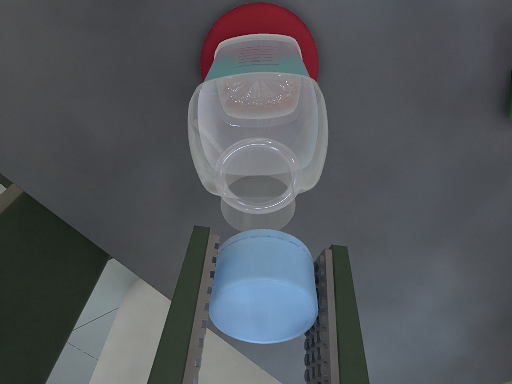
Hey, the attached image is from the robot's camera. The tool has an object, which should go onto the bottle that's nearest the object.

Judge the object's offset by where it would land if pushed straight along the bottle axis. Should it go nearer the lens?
Yes
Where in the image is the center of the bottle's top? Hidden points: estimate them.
[258, 179]
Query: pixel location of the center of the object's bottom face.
[263, 264]
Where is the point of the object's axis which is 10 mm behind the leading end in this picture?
[263, 289]
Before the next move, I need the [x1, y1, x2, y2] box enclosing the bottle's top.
[213, 138, 303, 214]
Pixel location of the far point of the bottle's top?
[258, 214]
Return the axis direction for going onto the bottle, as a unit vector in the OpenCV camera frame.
[0.01, -0.56, 0.83]
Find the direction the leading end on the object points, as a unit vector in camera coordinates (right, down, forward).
[0.03, -0.60, 0.80]
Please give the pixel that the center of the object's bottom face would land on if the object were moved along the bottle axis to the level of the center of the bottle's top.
[262, 207]
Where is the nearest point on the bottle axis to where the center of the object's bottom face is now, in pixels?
[257, 233]
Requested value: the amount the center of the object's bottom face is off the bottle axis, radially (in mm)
13
